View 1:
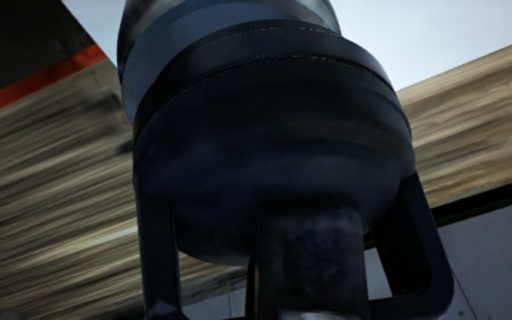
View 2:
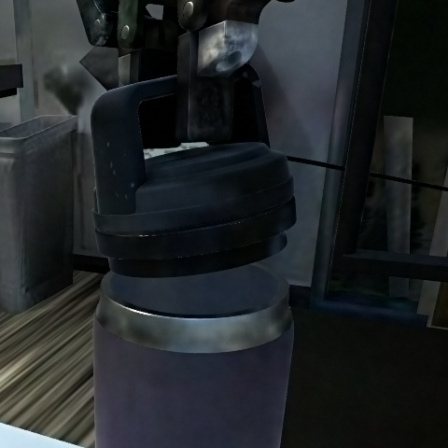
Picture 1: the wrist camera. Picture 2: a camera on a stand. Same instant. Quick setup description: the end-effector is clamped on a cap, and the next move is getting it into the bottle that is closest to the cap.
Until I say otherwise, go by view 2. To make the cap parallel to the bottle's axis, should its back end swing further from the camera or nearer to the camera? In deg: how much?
5° nearer

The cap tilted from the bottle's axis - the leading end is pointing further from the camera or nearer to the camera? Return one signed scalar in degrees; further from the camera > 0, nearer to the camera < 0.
-5

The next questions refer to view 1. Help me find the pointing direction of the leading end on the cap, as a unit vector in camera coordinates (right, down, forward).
[-0.15, -0.81, 0.57]

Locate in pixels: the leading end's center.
(260, 113)

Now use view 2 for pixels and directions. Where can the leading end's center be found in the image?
(194, 252)

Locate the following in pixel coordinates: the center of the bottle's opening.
(191, 282)

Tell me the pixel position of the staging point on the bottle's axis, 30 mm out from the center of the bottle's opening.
(194, 214)

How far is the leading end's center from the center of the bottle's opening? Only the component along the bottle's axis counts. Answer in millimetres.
16 mm

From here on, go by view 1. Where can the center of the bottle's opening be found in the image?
(237, 99)

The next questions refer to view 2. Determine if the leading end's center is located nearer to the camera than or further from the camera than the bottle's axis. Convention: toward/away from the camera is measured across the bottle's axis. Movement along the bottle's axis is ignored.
nearer

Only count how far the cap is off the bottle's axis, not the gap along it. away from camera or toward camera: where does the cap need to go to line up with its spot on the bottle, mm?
away from camera, 9 mm

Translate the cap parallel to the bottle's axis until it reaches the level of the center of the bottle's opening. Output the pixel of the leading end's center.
(192, 289)

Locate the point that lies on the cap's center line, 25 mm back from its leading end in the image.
(187, 192)

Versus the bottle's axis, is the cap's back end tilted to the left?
yes

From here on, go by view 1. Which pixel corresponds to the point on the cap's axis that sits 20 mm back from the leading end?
(272, 165)

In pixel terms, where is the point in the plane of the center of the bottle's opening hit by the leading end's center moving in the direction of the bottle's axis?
(254, 83)

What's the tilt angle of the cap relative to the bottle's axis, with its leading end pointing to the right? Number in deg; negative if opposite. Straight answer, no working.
-1

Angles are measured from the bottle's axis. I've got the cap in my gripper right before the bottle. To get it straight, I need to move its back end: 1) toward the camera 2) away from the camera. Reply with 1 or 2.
1

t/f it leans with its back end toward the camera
false
